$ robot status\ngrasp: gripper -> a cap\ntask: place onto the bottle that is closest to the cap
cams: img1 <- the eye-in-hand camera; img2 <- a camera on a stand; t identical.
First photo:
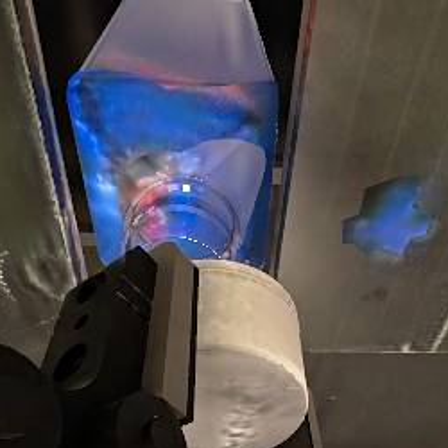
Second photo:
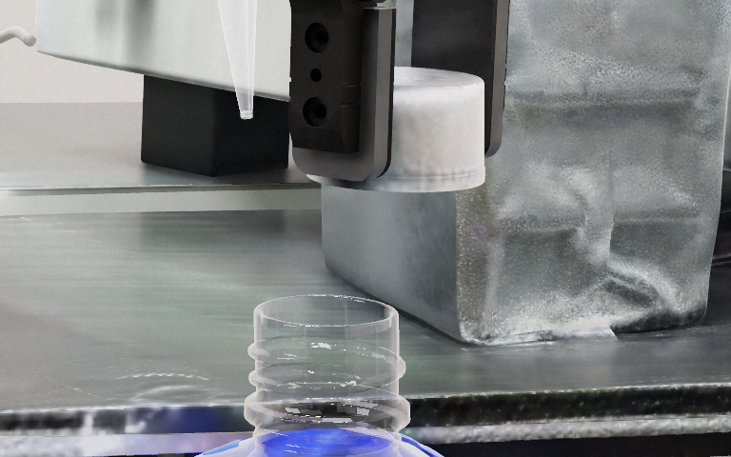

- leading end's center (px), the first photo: [209, 330]
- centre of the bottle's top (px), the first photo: [177, 283]
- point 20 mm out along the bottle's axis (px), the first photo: [174, 331]
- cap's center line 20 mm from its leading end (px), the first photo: [210, 401]
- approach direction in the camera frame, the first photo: [-0.03, -0.72, 0.69]
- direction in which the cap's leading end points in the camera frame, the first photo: [-0.03, -0.73, 0.68]
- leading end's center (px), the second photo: [395, 178]
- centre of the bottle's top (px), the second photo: [326, 309]
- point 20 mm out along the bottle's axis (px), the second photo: [330, 224]
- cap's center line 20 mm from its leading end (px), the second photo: [398, 90]
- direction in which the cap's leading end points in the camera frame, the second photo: [-0.03, 0.98, 0.18]
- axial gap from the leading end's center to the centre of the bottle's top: 32.2 mm
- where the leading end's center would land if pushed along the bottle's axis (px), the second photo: [389, 316]
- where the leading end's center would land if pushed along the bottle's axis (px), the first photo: [208, 249]
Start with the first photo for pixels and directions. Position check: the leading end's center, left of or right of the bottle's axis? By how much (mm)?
right, 8.5 mm
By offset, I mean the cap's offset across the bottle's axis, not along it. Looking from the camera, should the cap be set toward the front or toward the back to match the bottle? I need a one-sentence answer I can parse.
It should be set toward the back.
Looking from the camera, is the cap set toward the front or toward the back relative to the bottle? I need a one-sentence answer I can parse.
It is set toward the front.
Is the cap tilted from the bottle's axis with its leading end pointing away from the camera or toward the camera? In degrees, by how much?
toward, 1 degree
